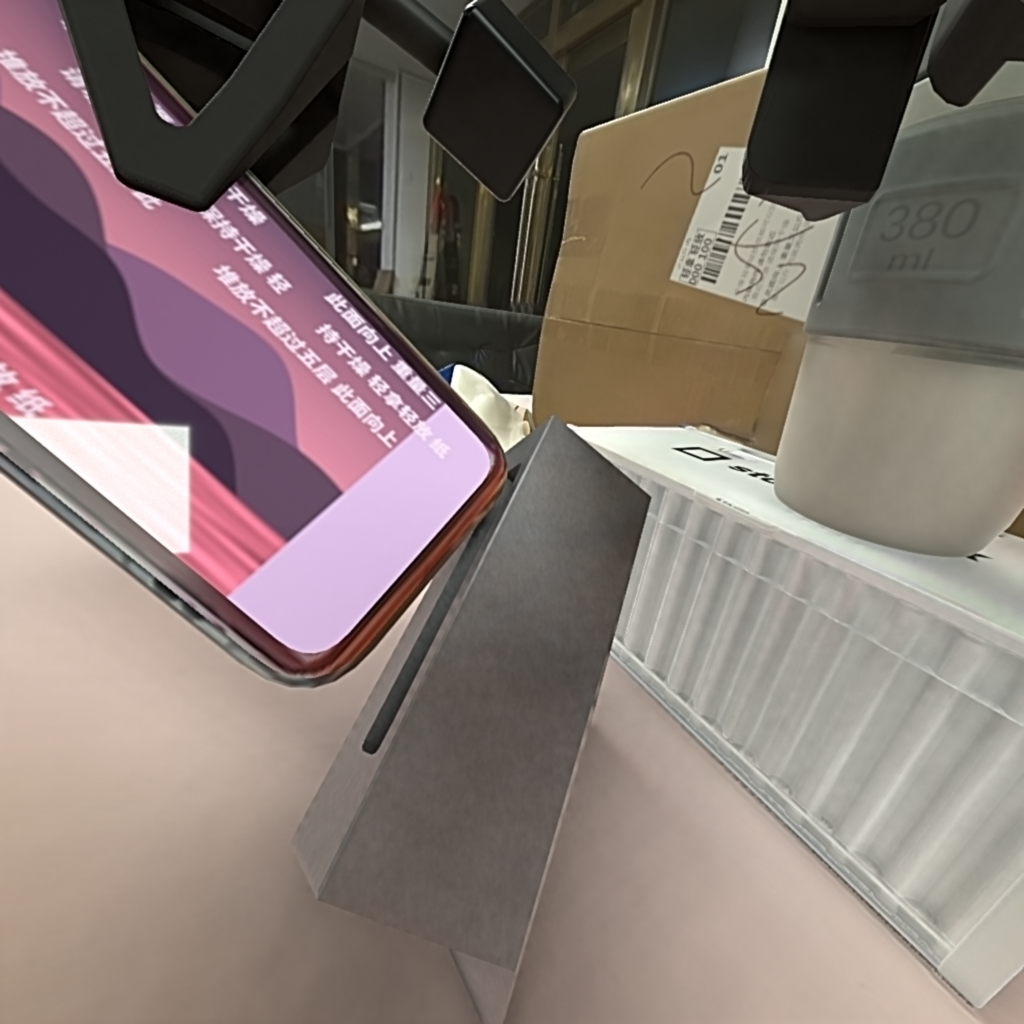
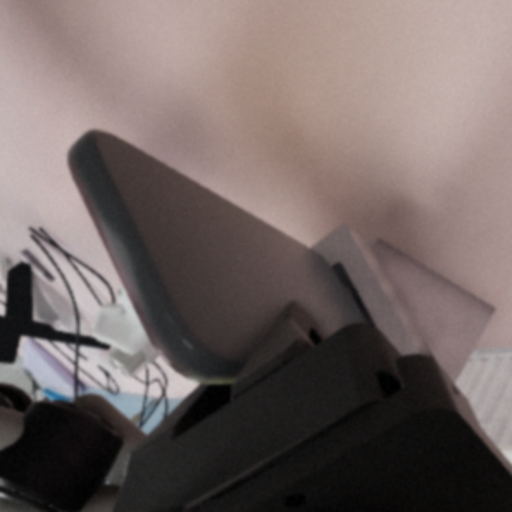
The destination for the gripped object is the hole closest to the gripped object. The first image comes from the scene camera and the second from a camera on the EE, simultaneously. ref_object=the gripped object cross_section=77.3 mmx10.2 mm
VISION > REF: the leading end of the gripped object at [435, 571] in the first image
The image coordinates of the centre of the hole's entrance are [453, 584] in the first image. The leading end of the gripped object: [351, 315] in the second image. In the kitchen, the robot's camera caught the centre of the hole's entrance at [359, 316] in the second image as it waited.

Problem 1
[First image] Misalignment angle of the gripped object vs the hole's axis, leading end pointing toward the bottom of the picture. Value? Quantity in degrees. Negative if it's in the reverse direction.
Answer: 10
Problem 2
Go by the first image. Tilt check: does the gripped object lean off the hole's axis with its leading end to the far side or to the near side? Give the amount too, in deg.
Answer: near side, 3°
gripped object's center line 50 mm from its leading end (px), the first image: [267, 412]
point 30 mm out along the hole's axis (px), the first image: [345, 514]
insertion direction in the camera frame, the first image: [0.77, 0.57, 0.29]
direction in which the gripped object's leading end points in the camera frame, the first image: [0.68, 0.70, 0.20]
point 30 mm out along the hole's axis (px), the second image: [337, 301]
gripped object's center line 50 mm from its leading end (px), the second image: [315, 303]
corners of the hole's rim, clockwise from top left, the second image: [324, 271], [339, 260], [398, 367], [381, 378]
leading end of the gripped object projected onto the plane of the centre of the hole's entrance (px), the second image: [355, 317]
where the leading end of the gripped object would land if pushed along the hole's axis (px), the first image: [456, 585]
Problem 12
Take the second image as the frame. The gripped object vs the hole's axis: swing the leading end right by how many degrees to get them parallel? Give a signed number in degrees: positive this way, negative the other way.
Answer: 4
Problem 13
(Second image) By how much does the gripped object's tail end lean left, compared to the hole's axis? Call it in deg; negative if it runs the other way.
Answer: -4
